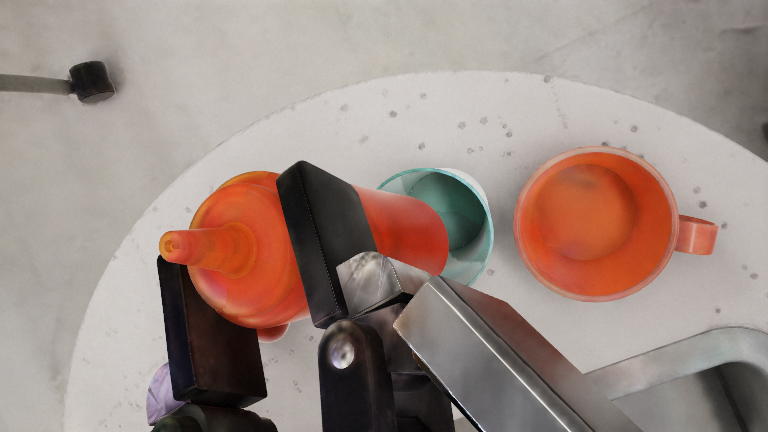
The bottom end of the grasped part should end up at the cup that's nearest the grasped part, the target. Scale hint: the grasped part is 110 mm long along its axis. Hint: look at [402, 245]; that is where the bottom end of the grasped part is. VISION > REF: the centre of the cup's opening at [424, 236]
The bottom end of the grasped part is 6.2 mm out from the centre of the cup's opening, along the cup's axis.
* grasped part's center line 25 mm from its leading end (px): [374, 250]
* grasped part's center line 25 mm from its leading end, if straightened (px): [386, 259]

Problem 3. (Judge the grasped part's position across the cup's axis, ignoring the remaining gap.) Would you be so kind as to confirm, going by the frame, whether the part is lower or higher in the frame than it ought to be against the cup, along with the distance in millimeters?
Lower, 2 mm
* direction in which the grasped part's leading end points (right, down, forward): [0.36, -0.02, 0.93]
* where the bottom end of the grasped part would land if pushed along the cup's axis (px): [405, 242]
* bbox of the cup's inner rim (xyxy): [360, 171, 489, 299]
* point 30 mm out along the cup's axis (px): [409, 252]
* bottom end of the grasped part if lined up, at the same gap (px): [421, 239]
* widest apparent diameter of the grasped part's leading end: 99 px
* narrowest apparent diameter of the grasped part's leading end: 92 px

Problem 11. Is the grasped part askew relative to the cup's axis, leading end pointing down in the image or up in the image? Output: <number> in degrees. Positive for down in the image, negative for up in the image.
6

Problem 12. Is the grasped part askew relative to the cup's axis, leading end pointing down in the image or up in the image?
down

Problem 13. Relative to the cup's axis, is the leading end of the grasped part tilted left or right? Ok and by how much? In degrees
9 degrees right

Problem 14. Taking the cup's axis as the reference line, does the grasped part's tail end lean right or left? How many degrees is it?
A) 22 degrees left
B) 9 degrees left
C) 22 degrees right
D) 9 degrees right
B
